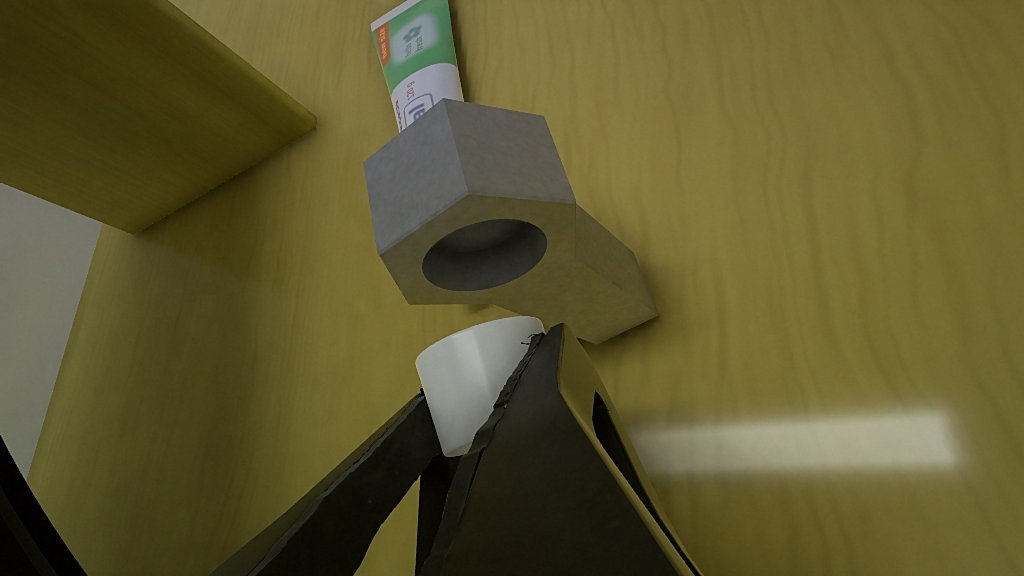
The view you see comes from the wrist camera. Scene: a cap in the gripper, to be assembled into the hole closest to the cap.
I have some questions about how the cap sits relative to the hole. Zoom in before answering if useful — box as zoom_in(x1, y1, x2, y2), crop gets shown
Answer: zoom_in(300, 170, 620, 490)
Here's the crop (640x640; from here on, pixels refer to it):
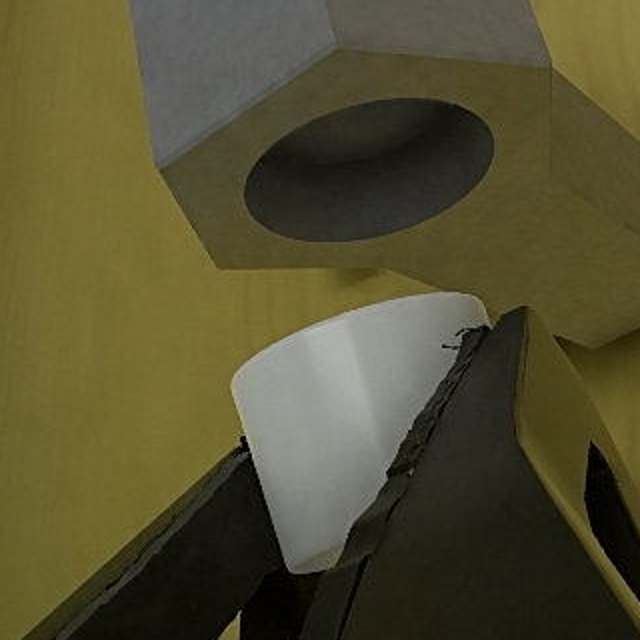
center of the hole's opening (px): [371, 176]
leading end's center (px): [358, 346]
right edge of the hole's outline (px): [494, 146]
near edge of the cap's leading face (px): [347, 309]
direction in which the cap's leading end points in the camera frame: [-0.32, -0.89, 0.33]
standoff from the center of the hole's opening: 18.3 mm
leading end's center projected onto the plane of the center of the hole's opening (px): [320, 187]
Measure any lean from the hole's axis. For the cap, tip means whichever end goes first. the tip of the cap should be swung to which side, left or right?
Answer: right
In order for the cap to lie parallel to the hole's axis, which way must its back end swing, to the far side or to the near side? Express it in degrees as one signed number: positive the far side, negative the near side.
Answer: -8
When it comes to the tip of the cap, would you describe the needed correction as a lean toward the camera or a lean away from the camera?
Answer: Away
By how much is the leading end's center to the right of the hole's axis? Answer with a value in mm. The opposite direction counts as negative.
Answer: -5.4
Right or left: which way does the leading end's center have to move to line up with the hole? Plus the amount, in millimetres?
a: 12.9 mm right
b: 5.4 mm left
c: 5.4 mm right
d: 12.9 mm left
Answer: c
